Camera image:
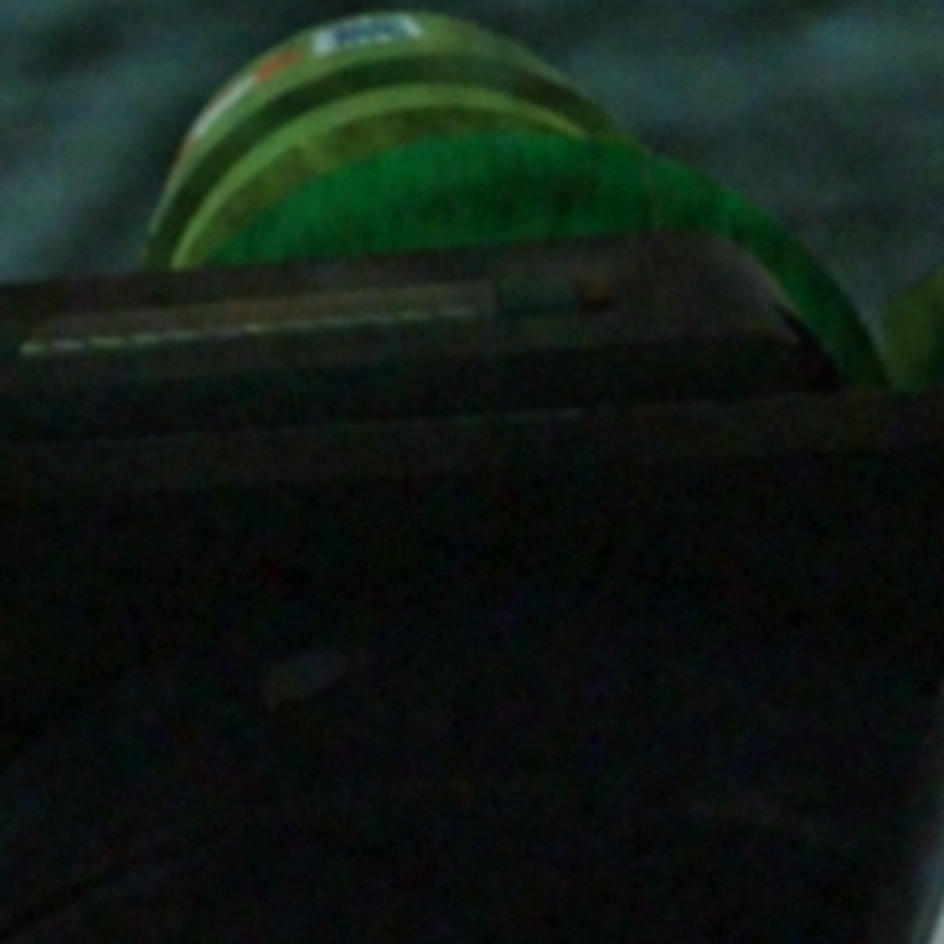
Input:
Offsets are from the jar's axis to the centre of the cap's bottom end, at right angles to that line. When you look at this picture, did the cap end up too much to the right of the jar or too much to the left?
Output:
right
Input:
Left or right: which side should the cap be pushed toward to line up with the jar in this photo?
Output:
left
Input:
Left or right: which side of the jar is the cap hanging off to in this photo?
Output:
right
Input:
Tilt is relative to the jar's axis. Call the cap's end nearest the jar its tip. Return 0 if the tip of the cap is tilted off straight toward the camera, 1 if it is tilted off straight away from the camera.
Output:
0
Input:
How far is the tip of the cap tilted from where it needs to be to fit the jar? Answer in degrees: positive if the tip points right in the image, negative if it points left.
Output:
+11°
